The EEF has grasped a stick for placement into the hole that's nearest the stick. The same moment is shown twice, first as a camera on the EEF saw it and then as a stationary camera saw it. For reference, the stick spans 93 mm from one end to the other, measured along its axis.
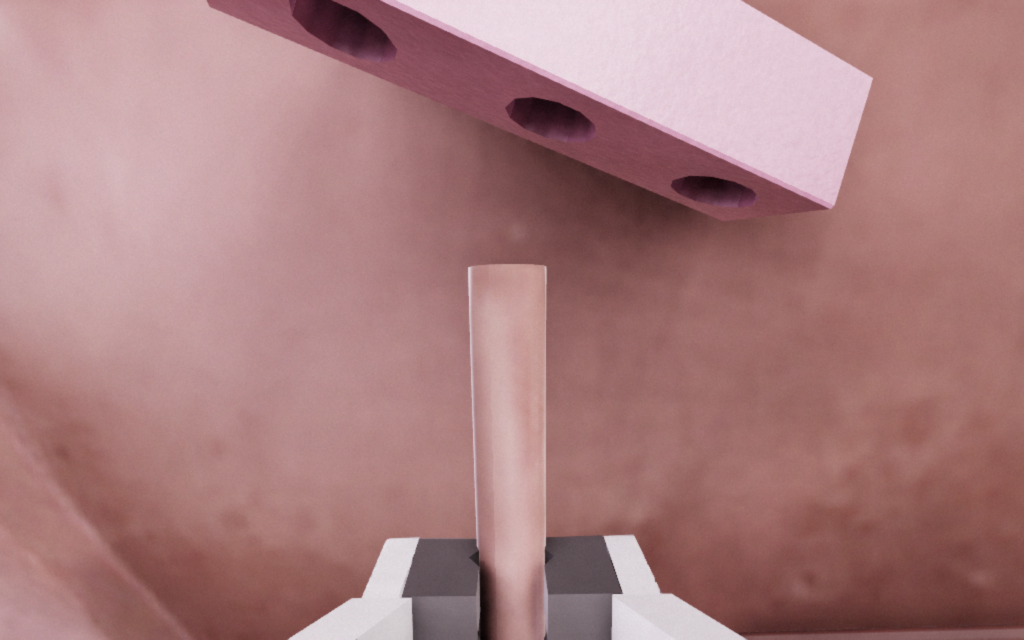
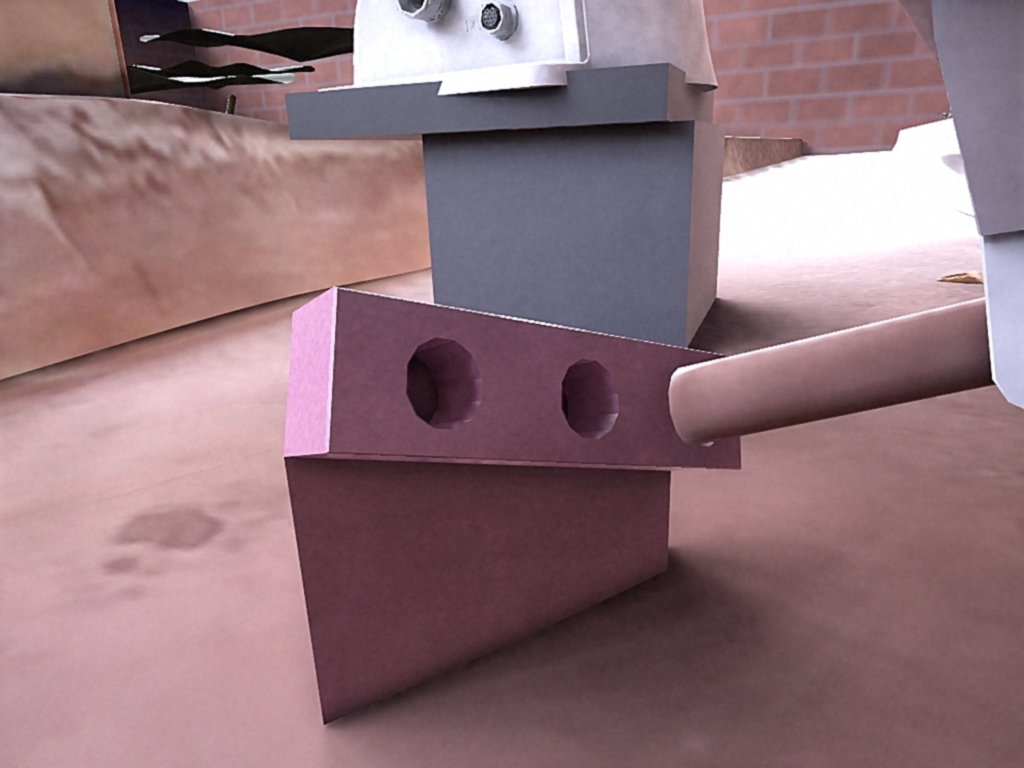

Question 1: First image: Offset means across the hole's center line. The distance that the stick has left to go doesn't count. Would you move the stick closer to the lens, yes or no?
Yes
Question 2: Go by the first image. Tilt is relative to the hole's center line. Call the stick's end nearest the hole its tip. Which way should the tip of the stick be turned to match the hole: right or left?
Right
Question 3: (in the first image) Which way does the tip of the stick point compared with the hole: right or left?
Left
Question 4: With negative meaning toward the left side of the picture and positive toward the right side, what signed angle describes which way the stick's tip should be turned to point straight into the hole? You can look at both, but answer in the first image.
+17°
